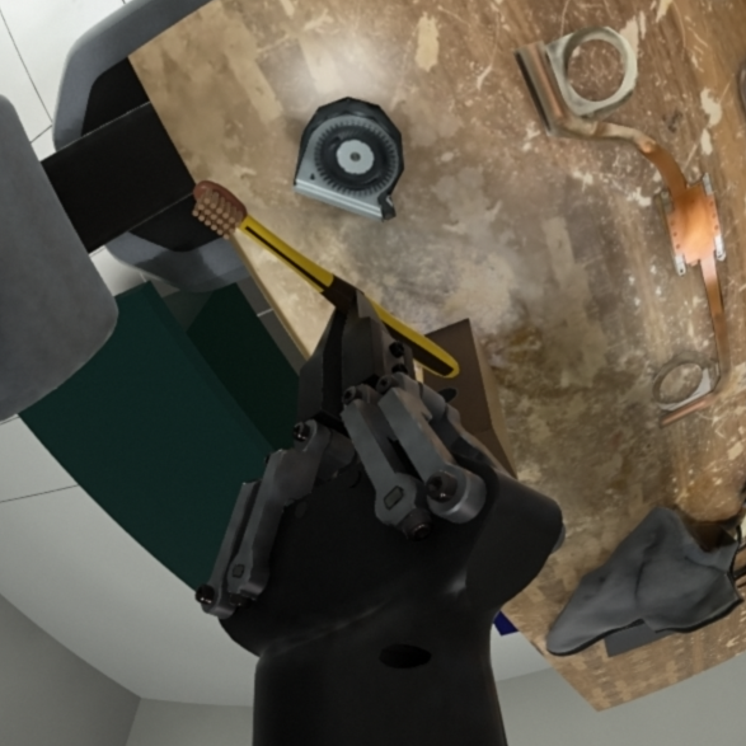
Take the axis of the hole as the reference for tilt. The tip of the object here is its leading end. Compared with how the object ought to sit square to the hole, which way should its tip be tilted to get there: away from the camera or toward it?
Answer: Toward it
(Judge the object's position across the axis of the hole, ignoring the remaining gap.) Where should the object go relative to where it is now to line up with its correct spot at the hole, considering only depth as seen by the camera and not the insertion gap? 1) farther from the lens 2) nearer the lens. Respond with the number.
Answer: 1
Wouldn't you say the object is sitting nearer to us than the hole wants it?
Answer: Yes
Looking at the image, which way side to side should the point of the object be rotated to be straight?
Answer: Left
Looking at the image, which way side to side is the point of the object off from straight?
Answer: Right
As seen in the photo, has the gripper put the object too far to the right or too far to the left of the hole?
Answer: It has put it too far to the right.
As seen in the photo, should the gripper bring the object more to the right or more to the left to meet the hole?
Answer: It should bring it more to the left.
